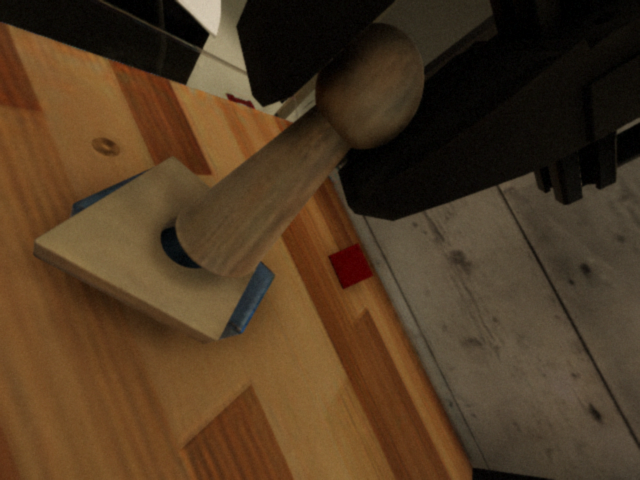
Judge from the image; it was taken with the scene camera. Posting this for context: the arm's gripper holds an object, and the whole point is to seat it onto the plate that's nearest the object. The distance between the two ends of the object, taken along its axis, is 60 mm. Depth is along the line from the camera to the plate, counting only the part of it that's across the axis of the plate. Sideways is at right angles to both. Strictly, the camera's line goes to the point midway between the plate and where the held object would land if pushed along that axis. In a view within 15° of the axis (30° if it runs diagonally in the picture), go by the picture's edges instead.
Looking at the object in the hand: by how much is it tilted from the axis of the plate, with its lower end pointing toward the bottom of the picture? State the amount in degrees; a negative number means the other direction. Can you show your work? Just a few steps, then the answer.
Lower end at [220, 241]
50 mm back along its center line: [366, 94]
If it were straight, that would be at [378, 115]
The difference has a component of 23.0 px toward the top of the picture
At about 6.07 px/mm, that's 23.0 / 6.07 = 3.8 mm
Its upper end leans asin(3.8 / 50) = 4° that way, so its lower end points toward the bottom of the picture
So: +4
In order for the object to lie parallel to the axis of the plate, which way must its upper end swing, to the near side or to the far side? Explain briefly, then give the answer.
If it were straight, the object would be seen about 36° from end-on
It's seen about 50° from end-on
Its upper end leans 50 - 36 = 14° to the far side, so its lower end points to the near side
So: near side
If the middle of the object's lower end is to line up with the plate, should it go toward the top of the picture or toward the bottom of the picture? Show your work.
Lower end at [220, 241], plate at [193, 240]
Gap along the axis ≈ 12.7 mm
Pushed straight on, it lands at [200, 257]
Its miss has a component of 17.7 px toward the bottom of the picture
Scale that way ≈ 3.44 px/mm
Offset = 17.7 / 3.44 = 5.1 mm
So: up
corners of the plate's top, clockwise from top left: [31, 239], [172, 153], [272, 240], [218, 343]
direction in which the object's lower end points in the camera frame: [-0.73, 0.57, 0.38]
